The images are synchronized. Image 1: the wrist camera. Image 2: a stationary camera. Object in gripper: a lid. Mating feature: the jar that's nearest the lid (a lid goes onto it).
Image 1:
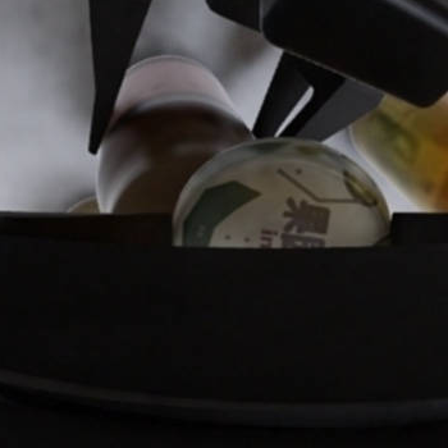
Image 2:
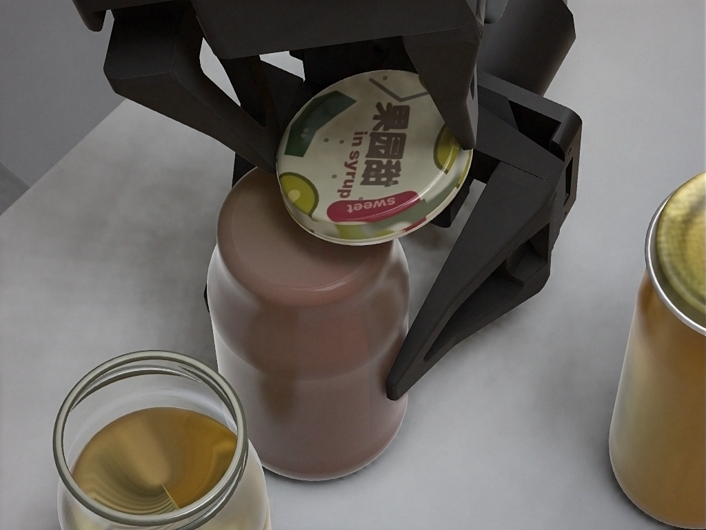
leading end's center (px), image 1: (281, 239)
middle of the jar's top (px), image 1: (196, 242)
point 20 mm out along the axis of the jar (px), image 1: (207, 283)
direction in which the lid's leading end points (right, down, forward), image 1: [0.01, -0.29, 0.96]
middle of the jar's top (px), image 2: (305, 222)
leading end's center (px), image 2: (376, 163)
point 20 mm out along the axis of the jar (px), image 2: (303, 186)
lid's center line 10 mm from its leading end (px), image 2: (367, 143)
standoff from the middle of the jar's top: 18.4 mm
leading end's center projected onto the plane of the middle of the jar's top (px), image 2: (376, 197)
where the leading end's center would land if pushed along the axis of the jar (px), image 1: (264, 206)
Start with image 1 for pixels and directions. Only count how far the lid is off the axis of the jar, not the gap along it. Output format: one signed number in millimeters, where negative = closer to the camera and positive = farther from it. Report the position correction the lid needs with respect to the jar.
3.9
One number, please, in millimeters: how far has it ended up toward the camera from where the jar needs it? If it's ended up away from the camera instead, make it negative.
+3.9 mm
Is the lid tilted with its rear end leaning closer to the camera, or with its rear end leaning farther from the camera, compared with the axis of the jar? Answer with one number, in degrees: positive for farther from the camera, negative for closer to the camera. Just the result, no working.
-9
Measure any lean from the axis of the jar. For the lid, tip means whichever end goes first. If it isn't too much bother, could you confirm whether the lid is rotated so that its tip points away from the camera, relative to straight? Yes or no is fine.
Yes
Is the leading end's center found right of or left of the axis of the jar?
right
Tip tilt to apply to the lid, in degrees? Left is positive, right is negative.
+15°
